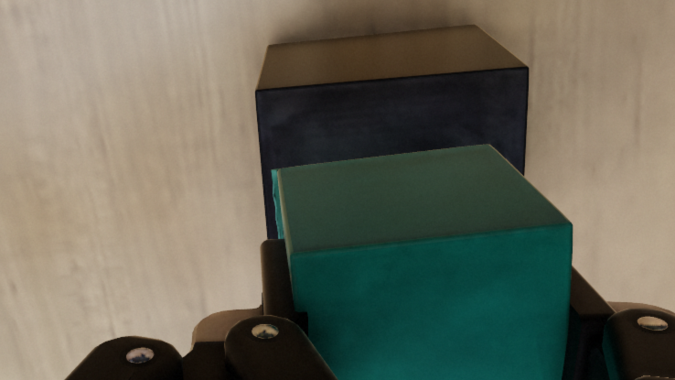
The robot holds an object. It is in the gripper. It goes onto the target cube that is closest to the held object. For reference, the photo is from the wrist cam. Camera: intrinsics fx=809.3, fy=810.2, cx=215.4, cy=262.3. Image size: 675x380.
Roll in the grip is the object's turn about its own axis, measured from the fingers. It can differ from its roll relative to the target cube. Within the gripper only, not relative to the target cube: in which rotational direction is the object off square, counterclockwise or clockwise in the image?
Counterclockwise
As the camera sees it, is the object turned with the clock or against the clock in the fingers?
against
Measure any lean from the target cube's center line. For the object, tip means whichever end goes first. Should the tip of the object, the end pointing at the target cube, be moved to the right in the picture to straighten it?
Yes
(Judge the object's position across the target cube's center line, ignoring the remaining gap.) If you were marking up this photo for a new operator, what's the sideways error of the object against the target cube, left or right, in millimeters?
Left, 4 mm
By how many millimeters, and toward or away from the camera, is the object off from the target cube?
4 mm toward the camera.
